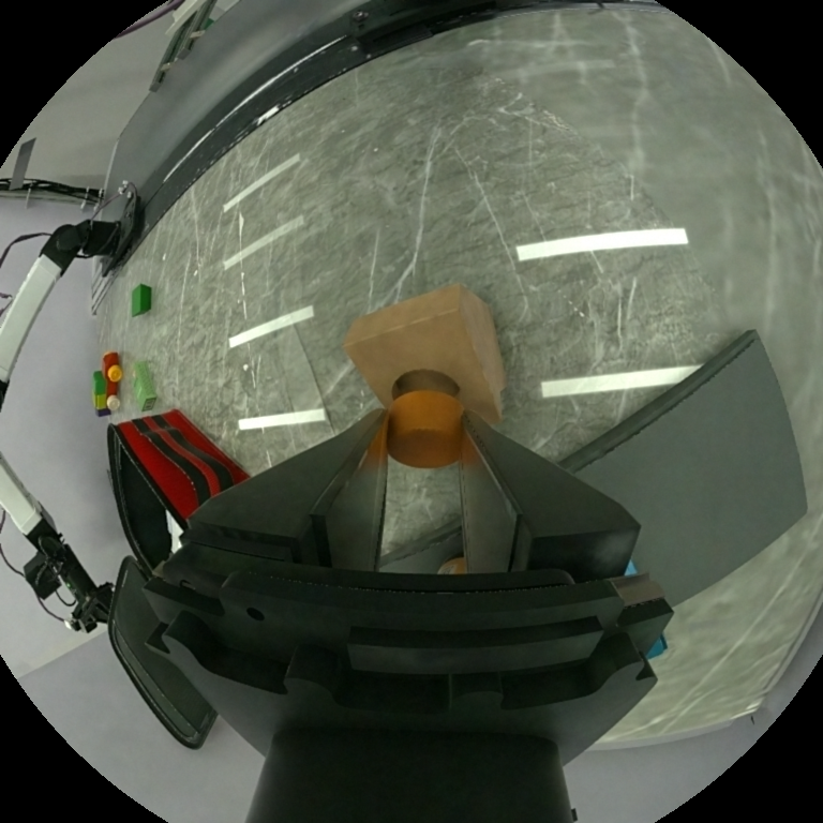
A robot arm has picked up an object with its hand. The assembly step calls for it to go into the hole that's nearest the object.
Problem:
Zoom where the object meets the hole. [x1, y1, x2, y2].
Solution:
[360, 300, 530, 470]
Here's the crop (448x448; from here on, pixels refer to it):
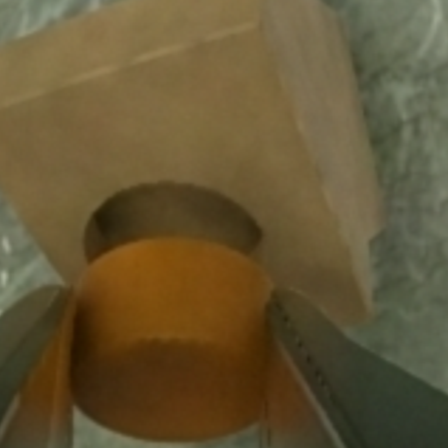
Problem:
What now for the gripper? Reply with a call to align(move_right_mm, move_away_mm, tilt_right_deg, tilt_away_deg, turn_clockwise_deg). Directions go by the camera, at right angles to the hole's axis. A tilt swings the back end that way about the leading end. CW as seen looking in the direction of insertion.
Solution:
align(-1.2, 6.1, -5, -5, 0)
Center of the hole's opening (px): (174,252)
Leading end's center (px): (175,303)
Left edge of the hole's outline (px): (82,240)
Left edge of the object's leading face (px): (75,296)
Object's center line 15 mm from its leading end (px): (172,396)
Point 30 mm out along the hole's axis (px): (152,407)
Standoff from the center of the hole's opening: 16 mm
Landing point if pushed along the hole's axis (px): (185,225)
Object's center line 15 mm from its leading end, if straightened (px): (164,389)
